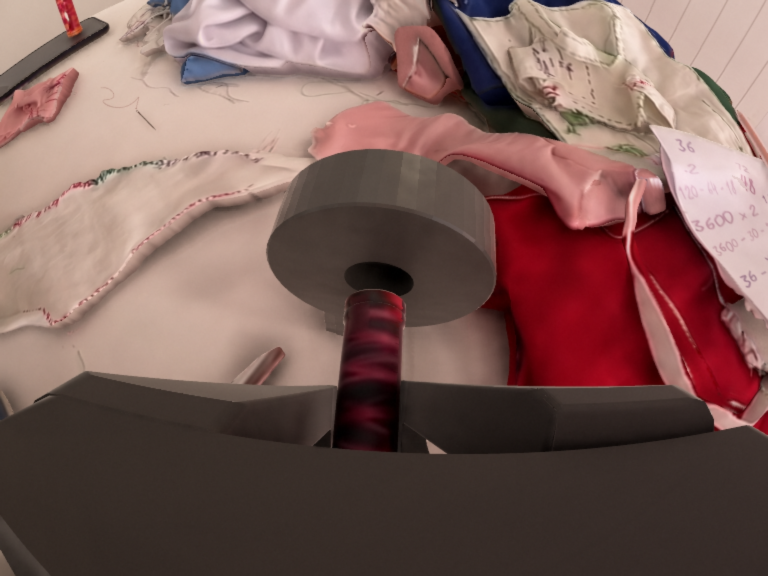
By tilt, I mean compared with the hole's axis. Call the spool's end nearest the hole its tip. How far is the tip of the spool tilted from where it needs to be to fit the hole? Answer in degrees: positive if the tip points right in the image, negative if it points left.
-4°
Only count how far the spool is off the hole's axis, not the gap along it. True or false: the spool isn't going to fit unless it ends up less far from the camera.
True
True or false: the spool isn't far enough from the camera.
False
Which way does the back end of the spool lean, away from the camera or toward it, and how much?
Toward the camera, 3 degrees.
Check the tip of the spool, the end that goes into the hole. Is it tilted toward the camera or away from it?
Away from it
